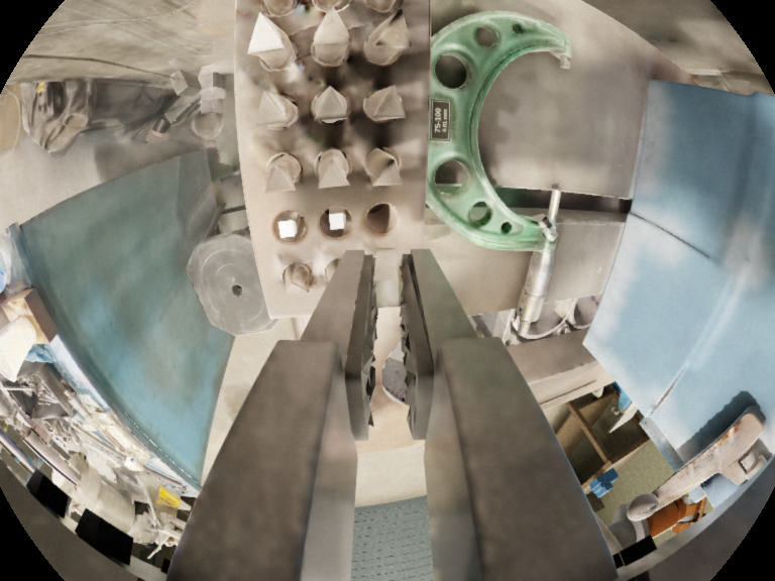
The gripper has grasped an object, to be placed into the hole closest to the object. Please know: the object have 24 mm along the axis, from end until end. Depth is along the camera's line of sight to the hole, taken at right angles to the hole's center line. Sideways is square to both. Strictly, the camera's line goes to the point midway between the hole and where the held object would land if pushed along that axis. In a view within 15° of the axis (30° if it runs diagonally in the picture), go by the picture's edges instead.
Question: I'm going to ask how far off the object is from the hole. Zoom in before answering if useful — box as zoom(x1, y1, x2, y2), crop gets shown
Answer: zoom(300, 160, 480, 340)
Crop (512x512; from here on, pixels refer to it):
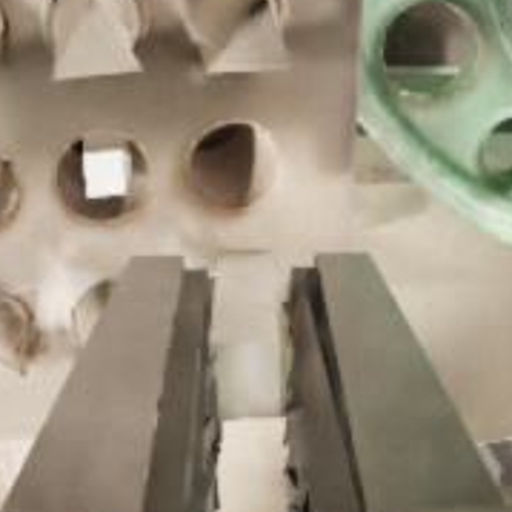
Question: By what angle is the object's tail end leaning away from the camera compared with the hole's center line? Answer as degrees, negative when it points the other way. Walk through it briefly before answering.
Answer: Leading end at x=250, y=279
20 mm back along its center line: x=251, y=361
If it were straight, that would be at x=298, y=388
The difference has a component of 42.0 px nearer to the camera
At about 10.85 px/mm, that's 42.0 / 10.85 = 3.9 mm
Its tail end leans asin(3.9 / 20) = 11° that way, so its leading end points further from the camera
Answer: -11
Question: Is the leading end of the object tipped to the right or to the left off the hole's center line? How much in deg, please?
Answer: Right, 6 degrees
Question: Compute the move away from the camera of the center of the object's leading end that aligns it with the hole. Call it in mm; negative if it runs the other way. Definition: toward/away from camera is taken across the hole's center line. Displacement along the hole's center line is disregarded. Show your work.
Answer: Leading end at x=250, y=279, hole at x=235, y=168
Gap along the axis ≈ 29.3 mm
Pushed straight in, it lands at x=207, y=182
Its miss has a component of 0.4 px further from the camera
Scale that way ≈ 7.28 px/mm
Offset = 0.4 / 7.28 = 0.1 mm
Answer: -0.1
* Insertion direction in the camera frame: [-0.19, -0.51, 0.84]
